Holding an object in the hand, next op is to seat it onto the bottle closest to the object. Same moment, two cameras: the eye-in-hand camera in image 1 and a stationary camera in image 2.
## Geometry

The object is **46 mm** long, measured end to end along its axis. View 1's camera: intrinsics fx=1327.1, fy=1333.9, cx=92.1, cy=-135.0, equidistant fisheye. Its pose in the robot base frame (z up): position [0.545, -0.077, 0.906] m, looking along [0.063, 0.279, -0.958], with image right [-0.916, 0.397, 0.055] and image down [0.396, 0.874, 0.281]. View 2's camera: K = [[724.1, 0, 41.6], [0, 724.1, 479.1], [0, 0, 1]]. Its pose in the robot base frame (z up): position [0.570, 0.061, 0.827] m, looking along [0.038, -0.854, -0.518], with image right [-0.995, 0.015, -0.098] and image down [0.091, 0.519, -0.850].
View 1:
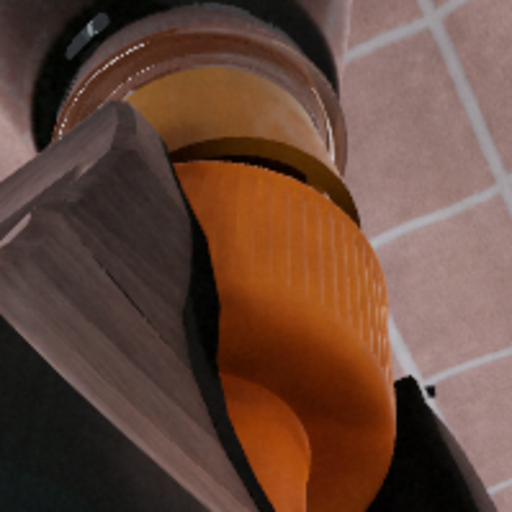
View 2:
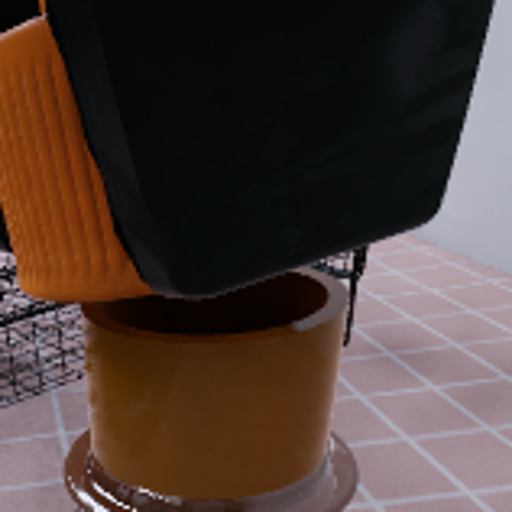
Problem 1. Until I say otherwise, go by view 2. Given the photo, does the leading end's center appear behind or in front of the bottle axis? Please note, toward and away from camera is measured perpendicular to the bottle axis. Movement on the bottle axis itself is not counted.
In front
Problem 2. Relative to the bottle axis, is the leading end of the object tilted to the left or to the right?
Right
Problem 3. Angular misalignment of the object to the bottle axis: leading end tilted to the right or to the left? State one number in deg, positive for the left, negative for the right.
-10
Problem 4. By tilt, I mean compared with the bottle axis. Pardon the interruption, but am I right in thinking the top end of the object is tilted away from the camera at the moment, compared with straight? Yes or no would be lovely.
Yes
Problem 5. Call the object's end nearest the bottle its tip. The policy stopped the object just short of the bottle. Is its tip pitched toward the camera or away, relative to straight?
Its tip is pitched toward the camera.
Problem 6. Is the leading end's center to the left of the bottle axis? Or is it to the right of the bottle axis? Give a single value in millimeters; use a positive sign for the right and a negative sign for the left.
-2.5
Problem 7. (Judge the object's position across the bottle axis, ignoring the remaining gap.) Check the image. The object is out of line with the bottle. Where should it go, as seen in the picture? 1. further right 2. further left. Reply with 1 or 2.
1
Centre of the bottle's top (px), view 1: (227, 258)
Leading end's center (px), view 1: (211, 312)
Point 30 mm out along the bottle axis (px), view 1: (285, 478)
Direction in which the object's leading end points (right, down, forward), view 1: [0.12, -0.26, 0.96]
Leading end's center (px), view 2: (183, 246)
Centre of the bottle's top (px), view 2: (209, 295)
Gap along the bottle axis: 5.2 mm
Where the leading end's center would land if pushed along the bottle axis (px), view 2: (183, 302)
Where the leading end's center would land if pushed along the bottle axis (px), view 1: (204, 280)
